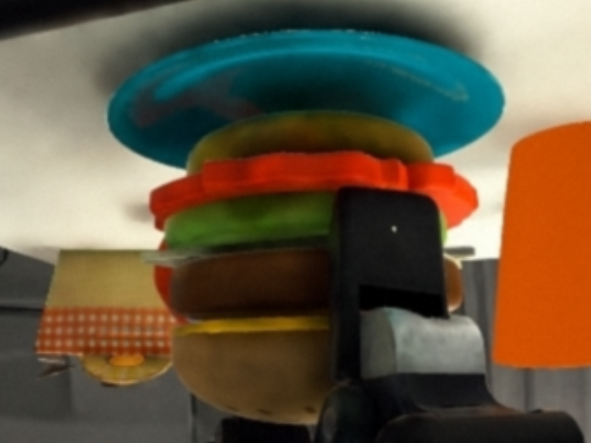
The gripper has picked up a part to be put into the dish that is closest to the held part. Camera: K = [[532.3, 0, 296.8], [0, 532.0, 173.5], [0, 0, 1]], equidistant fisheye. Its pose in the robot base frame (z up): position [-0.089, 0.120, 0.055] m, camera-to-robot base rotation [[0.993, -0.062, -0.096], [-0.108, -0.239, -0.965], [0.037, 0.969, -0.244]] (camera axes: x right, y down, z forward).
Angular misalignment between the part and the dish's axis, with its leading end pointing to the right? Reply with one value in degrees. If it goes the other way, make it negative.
1
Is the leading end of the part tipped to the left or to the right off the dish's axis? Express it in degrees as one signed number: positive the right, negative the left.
1
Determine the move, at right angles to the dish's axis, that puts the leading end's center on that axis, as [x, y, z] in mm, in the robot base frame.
[-0.2, 4.3, 0.0]
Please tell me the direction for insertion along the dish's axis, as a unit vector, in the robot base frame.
[0.00, 0.00, -1.00]
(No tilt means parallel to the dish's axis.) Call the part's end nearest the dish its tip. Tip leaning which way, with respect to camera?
Away from the camera.
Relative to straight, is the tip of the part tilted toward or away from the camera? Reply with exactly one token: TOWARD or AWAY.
AWAY
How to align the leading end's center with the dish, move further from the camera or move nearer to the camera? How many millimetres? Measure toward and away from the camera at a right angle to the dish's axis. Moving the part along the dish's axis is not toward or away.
4.3 mm nearer
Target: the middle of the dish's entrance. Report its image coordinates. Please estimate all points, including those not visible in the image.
x=307, y=132
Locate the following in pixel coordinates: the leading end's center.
x=310, y=155
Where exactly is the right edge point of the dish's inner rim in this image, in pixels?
x=482, y=126
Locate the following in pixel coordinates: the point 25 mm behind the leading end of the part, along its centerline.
x=313, y=252
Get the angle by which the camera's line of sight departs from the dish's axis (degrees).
71
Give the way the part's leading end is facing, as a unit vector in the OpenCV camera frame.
[-0.02, -0.95, 0.32]
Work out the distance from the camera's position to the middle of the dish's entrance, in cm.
13.3 cm
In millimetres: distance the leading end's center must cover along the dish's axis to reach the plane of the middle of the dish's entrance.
4.8 mm
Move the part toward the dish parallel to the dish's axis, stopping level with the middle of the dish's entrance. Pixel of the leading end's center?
x=309, y=137
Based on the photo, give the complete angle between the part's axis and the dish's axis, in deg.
5
